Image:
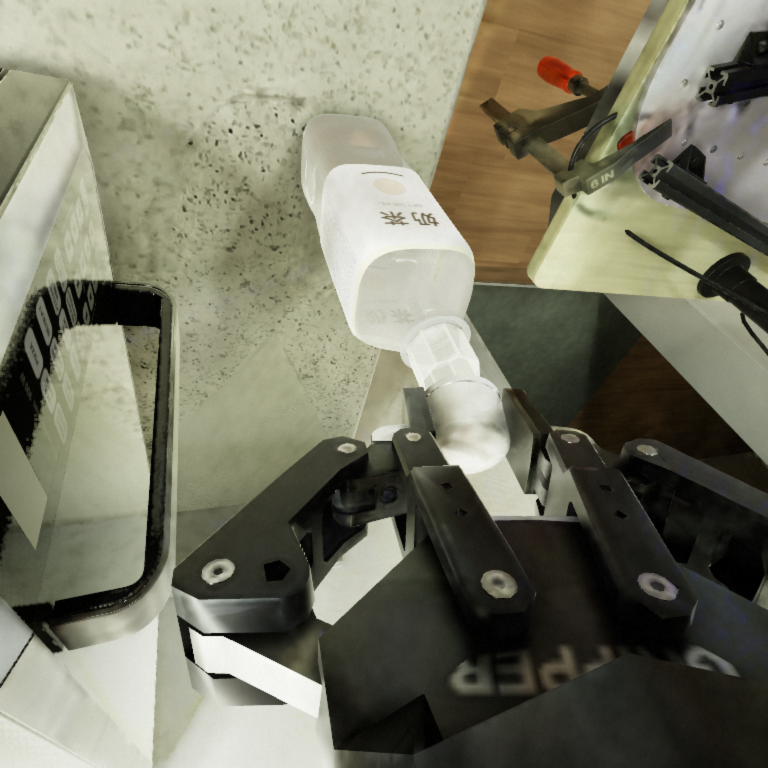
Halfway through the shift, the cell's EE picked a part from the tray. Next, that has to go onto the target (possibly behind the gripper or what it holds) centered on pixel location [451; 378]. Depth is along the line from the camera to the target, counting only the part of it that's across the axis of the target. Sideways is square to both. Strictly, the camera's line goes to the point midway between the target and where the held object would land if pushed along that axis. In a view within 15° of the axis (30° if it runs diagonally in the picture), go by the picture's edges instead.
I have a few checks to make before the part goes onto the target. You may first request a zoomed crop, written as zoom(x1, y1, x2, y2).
zoom(380, 330, 530, 480)
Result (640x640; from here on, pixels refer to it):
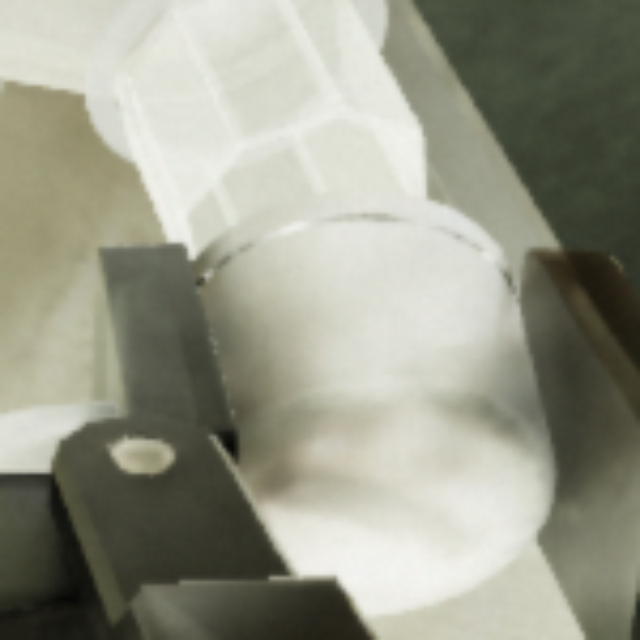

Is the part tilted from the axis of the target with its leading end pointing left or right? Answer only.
right

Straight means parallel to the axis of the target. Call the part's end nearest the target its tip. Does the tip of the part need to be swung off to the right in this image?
No.

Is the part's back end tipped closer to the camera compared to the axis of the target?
yes

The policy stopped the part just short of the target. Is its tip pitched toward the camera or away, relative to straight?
Its tip is pitched away from the camera.

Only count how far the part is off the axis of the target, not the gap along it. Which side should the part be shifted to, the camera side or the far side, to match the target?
The far side, 2 mm.

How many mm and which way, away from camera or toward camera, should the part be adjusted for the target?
2 mm away from the camera.

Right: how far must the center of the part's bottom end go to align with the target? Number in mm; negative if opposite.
1
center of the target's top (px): x=303, y=207
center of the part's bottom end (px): x=339, y=313
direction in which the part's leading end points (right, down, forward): [0.00, -0.72, 0.70]
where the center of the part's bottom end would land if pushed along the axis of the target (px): x=284, y=200
